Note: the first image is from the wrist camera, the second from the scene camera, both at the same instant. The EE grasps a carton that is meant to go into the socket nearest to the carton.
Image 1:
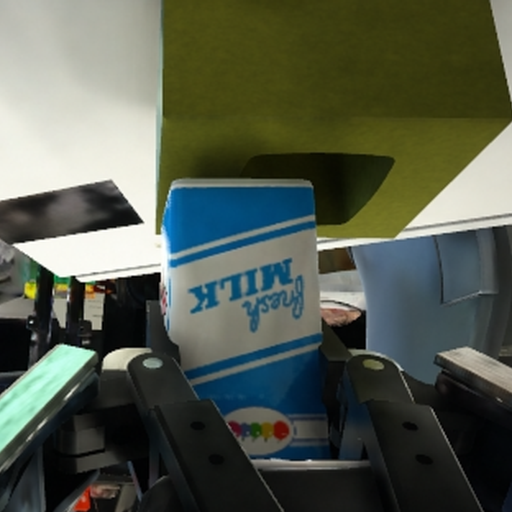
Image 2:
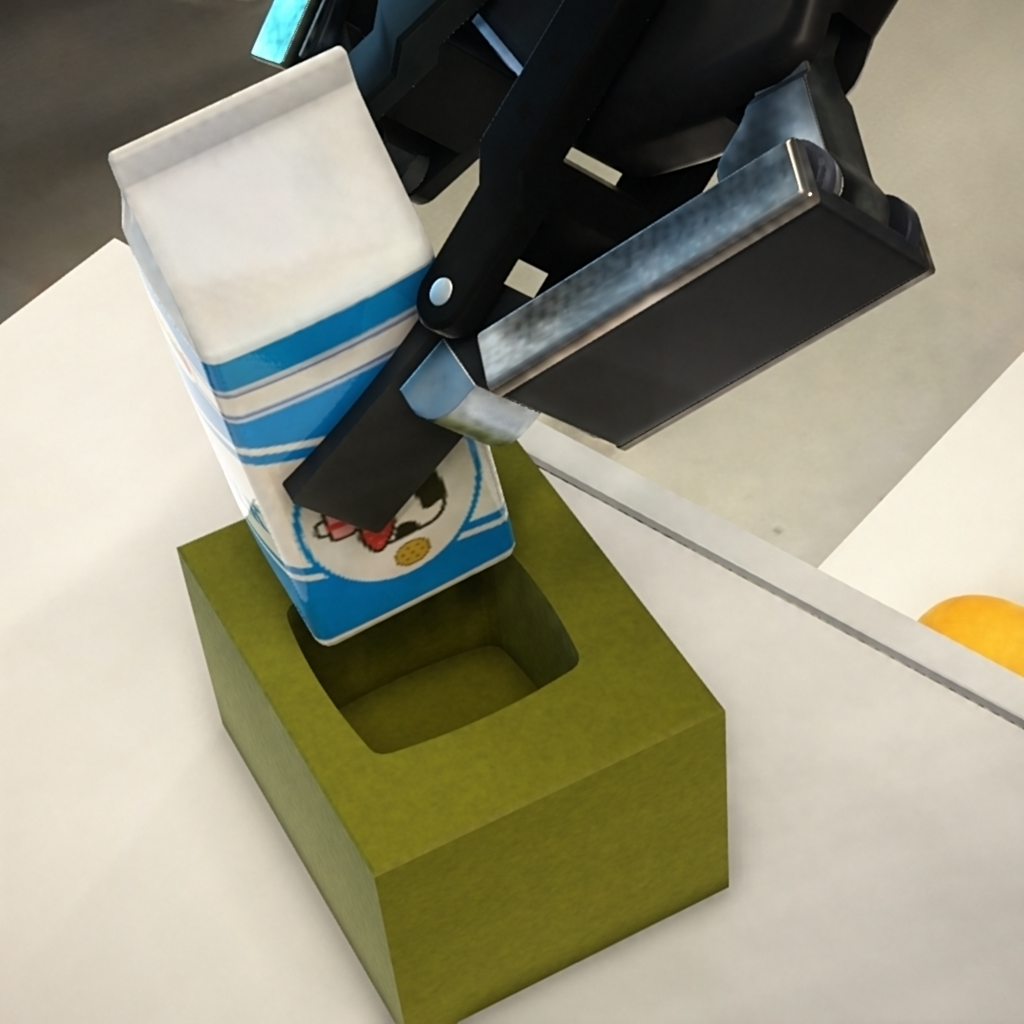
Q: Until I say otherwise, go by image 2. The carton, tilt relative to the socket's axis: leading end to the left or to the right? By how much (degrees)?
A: right, 6°

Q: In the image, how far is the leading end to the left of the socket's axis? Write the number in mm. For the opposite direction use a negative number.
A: 6.1

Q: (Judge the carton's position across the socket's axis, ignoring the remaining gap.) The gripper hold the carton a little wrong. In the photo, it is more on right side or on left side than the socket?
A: Left side

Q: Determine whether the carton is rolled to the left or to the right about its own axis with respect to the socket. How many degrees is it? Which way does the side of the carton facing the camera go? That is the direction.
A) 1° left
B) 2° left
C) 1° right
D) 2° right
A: B

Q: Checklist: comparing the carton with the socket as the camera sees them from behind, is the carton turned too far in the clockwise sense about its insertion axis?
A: Yes

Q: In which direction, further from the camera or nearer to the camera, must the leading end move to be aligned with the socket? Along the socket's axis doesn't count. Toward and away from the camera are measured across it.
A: nearer

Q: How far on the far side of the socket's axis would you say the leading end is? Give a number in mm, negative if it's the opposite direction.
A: 22.0

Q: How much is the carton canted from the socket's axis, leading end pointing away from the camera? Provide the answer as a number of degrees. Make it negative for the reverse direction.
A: 4

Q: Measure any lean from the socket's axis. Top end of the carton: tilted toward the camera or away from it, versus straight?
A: Toward
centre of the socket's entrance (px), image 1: x=303, y=193
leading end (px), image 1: x=229, y=203
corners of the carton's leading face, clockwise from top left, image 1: x=170, y=175, x=314, y=176, x=275, y=226, x=161, y=225
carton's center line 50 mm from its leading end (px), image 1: x=235, y=370
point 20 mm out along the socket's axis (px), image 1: x=307, y=254
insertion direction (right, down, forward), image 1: [0.02, -0.95, 0.30]
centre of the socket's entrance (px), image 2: x=431, y=635
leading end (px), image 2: x=379, y=533
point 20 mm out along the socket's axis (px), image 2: x=419, y=560
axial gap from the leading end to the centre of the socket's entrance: 4.6 mm
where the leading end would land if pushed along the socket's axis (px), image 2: x=382, y=550
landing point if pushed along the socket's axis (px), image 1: x=228, y=190
